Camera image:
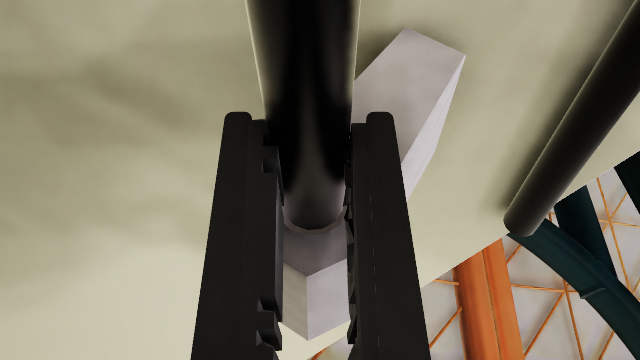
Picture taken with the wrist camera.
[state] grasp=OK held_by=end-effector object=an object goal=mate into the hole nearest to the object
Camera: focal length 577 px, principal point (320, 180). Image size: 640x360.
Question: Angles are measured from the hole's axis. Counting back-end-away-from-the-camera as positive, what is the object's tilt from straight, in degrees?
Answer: -6 degrees
